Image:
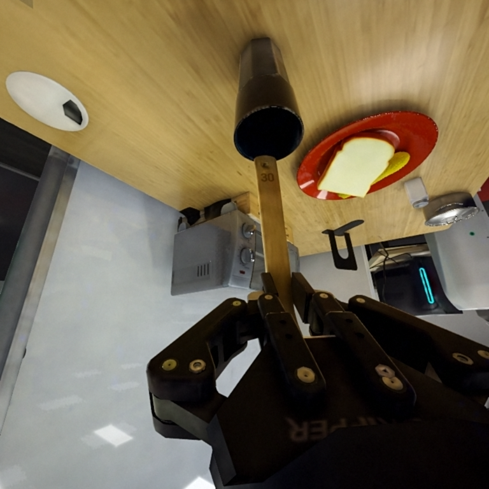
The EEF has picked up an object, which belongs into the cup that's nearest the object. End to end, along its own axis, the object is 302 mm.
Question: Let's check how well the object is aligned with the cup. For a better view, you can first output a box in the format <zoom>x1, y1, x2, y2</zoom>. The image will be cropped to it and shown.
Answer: <zoom>190, 60, 340, 210</zoom>
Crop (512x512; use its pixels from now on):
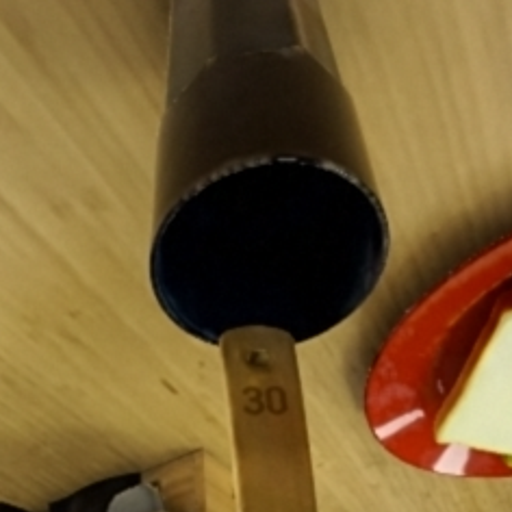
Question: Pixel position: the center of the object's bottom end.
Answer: (253, 334)
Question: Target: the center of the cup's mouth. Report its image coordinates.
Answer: (268, 269)
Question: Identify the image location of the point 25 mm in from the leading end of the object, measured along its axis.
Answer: (259, 390)
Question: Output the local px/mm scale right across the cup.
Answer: 3.1
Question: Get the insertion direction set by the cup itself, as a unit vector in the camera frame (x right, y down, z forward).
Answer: [-0.04, -0.94, 0.34]
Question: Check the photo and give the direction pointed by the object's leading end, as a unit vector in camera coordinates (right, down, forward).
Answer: [-0.04, -0.89, 0.46]
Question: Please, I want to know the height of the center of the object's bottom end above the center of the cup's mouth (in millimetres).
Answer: 16.6
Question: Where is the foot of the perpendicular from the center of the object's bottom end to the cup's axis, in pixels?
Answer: (272, 310)
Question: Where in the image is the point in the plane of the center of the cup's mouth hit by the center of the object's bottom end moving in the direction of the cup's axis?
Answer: (249, 294)
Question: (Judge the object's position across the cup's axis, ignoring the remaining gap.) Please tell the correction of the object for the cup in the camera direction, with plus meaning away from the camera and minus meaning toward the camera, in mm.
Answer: -9.6 mm
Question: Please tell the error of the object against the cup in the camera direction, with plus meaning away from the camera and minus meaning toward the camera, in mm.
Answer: +9.6 mm
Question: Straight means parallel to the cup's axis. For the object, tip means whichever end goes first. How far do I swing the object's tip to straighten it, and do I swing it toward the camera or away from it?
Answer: 7°, toward the camera
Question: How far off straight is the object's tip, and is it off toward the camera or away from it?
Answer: 7°, away from the camera
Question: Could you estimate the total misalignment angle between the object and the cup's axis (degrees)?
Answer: 8
